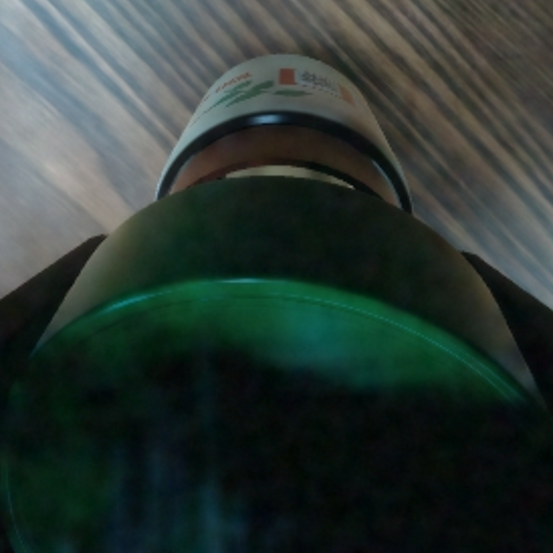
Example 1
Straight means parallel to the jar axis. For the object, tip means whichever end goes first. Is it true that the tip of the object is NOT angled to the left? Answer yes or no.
yes
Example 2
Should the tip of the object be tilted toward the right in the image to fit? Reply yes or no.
no
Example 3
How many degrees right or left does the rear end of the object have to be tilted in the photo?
1.5° right.
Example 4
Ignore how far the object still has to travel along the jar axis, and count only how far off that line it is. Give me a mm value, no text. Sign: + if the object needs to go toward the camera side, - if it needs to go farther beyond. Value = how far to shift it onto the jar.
-7.4
